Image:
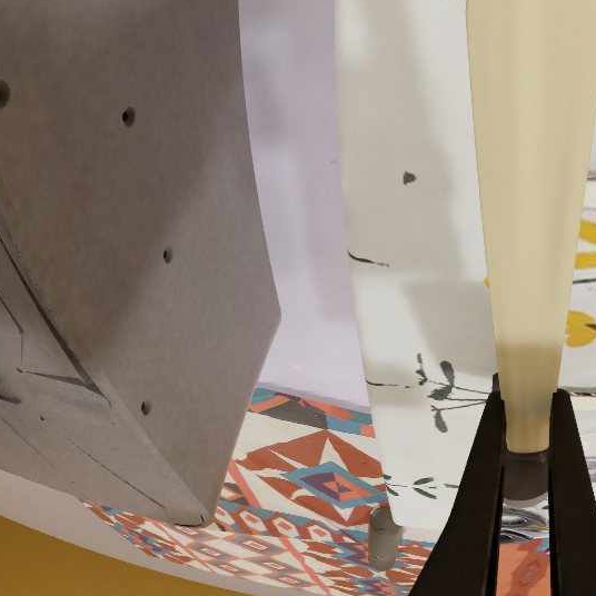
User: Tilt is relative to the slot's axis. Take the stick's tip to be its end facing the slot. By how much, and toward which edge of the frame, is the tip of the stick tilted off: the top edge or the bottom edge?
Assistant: 7° toward the bottom edge

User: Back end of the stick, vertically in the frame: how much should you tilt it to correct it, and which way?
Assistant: 7°, down

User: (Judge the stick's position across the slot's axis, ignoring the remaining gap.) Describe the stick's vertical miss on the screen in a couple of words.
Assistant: Too far up

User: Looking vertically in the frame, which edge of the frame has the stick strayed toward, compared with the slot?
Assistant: The top edge

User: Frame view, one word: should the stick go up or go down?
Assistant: down

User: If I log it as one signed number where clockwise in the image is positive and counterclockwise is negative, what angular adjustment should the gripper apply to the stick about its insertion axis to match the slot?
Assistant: 7°

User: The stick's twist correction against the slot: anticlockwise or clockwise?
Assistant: The twist correction is clockwise.

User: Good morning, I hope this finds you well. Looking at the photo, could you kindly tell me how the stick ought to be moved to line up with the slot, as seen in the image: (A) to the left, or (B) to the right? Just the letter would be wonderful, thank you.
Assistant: A

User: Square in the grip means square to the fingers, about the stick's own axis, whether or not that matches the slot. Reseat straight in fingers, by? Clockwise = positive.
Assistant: +6°
